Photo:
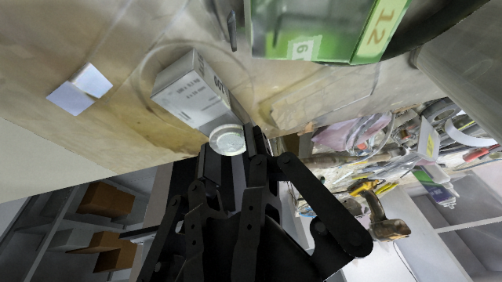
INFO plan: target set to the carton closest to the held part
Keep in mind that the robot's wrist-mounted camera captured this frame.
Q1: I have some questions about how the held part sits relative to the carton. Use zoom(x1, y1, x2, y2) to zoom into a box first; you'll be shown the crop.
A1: zoom(170, 60, 290, 180)
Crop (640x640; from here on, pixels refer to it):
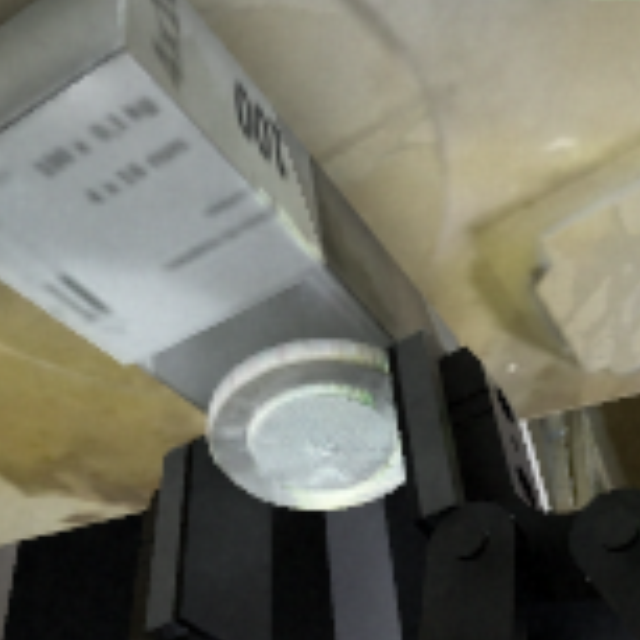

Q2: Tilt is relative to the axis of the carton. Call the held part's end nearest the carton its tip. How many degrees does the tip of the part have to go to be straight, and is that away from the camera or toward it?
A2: 5°, toward the camera

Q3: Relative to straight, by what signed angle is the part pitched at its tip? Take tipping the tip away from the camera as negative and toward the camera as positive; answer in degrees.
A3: -5°

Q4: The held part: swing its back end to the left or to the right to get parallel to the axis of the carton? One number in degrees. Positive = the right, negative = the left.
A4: 2

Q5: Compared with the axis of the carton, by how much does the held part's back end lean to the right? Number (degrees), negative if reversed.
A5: -2
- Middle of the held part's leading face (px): (322, 420)
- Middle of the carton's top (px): (324, 403)
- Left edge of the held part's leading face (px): (208, 428)
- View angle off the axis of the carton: 50 degrees
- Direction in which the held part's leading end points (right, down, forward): [-0.12, -0.73, 0.67]
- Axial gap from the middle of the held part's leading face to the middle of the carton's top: 7.2 mm
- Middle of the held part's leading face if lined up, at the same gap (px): (327, 433)
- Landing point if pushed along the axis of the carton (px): (320, 389)
